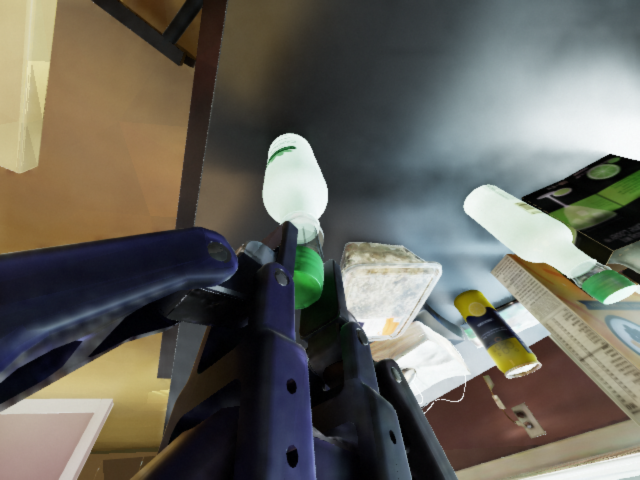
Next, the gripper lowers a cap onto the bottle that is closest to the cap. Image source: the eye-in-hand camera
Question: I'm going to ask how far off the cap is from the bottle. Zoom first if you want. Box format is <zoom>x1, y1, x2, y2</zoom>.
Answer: <zoom>240, 200, 340, 300</zoom>
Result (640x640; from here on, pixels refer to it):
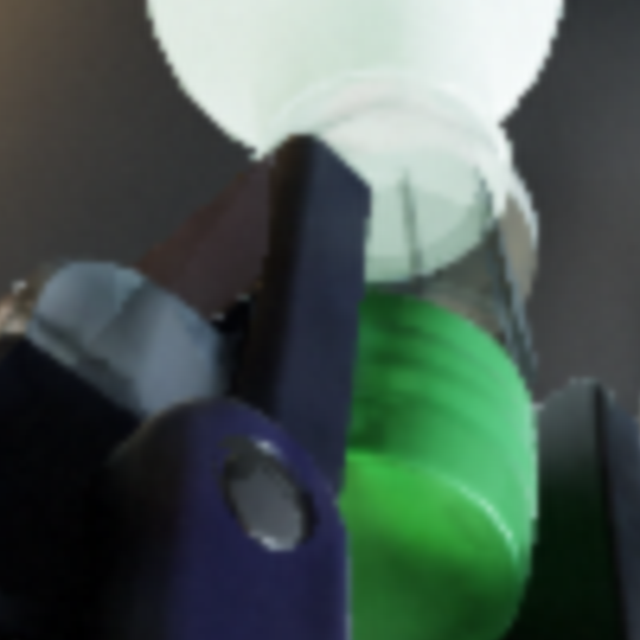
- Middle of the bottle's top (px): (408, 376)
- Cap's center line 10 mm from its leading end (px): (353, 508)
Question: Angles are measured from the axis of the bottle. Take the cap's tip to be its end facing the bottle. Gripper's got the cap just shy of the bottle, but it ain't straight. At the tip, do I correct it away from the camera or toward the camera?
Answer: Toward
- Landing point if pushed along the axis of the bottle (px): (363, 379)
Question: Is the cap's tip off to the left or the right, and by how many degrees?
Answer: The right, 8.4°
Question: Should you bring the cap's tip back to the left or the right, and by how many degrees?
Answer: The left, 8.4°
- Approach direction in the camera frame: [-0.14, -0.61, 0.78]
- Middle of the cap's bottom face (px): (366, 416)
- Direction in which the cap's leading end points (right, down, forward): [0.01, -0.56, 0.83]
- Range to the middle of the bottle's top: 11.5 cm
